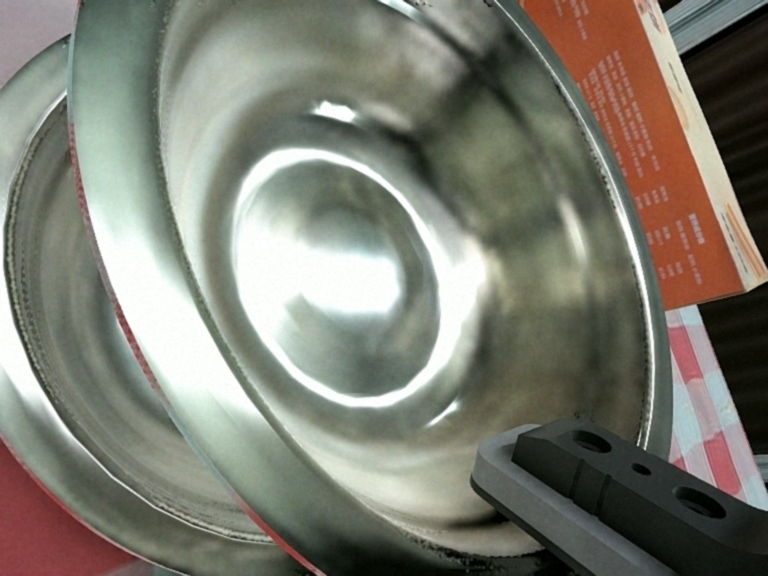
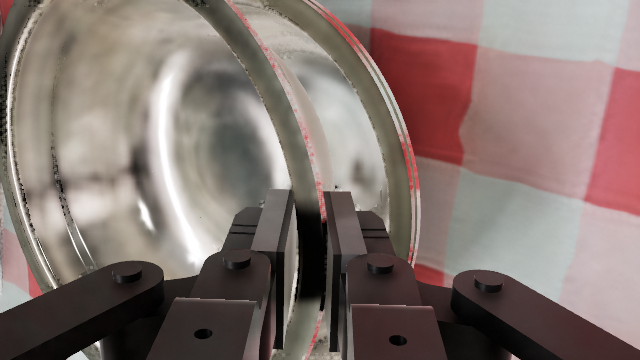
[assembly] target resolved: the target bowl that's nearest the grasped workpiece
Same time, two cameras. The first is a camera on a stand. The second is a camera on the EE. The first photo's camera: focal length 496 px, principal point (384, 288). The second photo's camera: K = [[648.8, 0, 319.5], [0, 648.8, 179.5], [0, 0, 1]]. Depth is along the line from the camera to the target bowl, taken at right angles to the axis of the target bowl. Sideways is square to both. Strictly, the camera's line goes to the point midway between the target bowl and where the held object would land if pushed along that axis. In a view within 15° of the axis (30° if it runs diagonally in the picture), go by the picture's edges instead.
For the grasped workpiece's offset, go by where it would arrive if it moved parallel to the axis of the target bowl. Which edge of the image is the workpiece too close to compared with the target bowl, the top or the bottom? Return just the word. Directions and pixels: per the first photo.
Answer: bottom

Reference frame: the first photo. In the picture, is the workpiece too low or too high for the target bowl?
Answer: It's too low in the picture.

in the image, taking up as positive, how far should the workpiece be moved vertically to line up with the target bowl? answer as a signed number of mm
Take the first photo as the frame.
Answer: +5.5 mm

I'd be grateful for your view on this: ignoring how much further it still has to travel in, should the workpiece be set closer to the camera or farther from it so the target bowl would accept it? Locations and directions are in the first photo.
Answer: closer

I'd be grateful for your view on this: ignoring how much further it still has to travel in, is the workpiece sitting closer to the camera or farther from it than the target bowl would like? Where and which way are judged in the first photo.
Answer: farther
